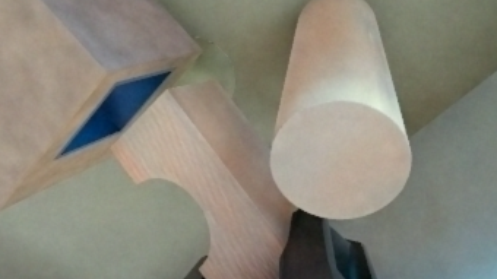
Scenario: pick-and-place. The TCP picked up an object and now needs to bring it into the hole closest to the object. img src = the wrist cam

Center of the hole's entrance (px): [118, 111]
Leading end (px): [164, 111]
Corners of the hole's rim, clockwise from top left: [116, 85], [172, 70], [120, 130], [59, 155]
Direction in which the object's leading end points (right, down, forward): [-0.62, -0.78, 0.10]
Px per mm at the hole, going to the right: 3.2
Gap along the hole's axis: 10.3 mm
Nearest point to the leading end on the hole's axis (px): [140, 134]
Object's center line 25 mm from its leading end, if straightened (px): [217, 170]
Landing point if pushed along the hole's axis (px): [143, 88]
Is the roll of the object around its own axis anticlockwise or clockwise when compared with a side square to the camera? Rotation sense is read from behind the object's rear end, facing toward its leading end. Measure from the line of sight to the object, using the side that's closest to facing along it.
Anticlockwise
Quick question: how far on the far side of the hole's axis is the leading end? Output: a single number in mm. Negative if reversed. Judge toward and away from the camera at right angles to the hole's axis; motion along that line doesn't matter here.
-2.5
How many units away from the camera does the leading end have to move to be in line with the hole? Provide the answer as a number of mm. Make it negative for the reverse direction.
2.5
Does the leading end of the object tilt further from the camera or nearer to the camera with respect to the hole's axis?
Further
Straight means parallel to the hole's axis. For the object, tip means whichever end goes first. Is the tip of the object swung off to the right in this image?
Yes.
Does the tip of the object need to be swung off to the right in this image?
No.
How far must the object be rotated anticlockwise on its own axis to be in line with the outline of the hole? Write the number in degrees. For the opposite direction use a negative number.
-1
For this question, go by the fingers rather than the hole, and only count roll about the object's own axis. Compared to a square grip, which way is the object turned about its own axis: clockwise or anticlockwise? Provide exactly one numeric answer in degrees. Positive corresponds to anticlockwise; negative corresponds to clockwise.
-2
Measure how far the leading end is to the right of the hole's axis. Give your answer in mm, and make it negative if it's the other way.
10.5
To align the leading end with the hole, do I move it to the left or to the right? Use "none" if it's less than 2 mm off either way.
Left
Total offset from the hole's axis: 10.8 mm
